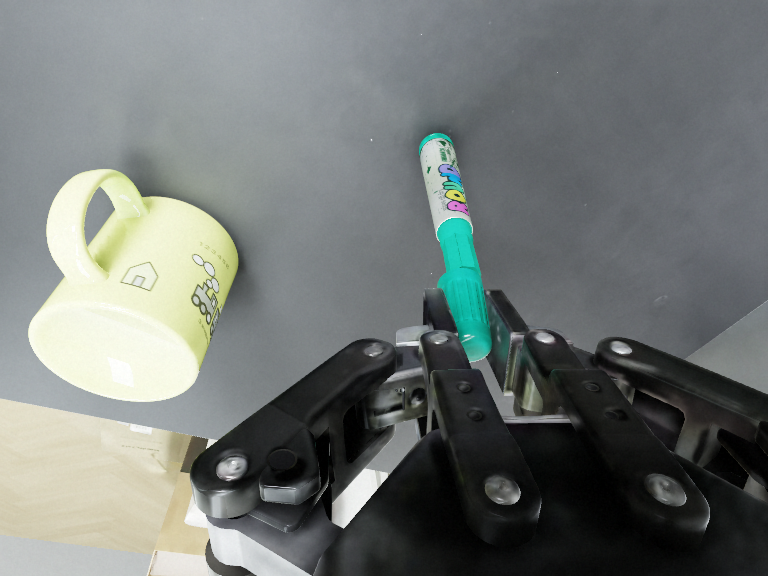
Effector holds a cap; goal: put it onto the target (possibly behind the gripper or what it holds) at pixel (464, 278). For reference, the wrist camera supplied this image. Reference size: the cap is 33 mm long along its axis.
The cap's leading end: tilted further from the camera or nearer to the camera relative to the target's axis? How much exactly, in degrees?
1 degree nearer
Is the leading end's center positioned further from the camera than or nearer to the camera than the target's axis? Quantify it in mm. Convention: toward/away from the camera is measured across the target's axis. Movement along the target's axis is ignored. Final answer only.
1.6 mm nearer
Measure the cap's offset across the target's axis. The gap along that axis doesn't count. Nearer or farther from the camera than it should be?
nearer
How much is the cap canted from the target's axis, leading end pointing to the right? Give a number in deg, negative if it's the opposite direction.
1
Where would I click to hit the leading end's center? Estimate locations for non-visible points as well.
(459, 284)
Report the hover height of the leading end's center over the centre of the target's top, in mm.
4.5
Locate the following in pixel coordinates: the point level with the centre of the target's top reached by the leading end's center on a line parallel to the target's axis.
(457, 276)
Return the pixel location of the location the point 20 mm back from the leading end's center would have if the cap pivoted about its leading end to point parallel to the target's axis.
(466, 322)
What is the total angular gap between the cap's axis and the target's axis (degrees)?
2
